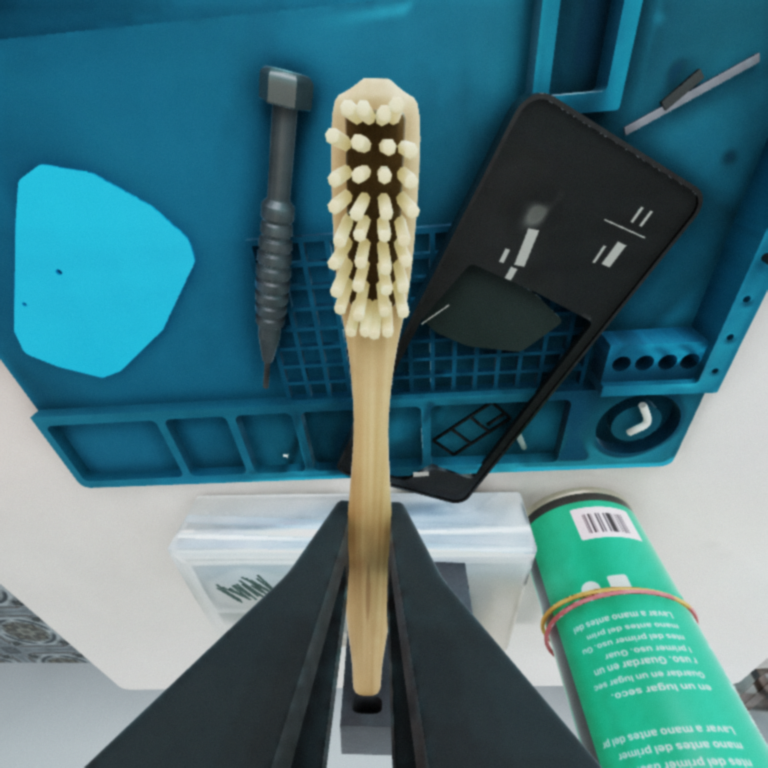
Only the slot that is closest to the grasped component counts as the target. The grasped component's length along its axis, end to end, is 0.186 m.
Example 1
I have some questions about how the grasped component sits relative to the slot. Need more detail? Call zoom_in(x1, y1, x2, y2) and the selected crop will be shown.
zoom_in(320, 660, 420, 760)
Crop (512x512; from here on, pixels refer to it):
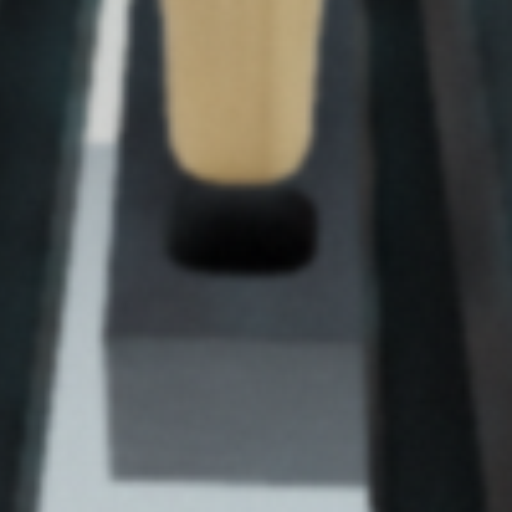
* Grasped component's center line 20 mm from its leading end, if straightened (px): x=245, y=55
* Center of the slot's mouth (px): x=240, y=228
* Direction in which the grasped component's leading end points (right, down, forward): [-0.03, 0.82, 0.58]
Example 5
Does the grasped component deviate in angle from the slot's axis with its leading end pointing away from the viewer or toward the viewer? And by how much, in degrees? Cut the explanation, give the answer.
Toward, 1°
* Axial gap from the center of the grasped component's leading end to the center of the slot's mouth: 5.9 mm
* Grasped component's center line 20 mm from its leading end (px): x=241, y=48
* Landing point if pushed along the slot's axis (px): x=237, y=192
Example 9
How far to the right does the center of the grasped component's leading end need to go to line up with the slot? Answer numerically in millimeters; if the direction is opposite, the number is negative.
0.4
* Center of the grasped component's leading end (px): x=239, y=163
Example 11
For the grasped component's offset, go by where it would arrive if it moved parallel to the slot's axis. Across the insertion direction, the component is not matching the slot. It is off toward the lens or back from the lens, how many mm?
Back from the lens, 2.2 mm.
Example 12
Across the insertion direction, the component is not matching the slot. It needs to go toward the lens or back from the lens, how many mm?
Toward the lens, 2.2 mm.
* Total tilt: 1°
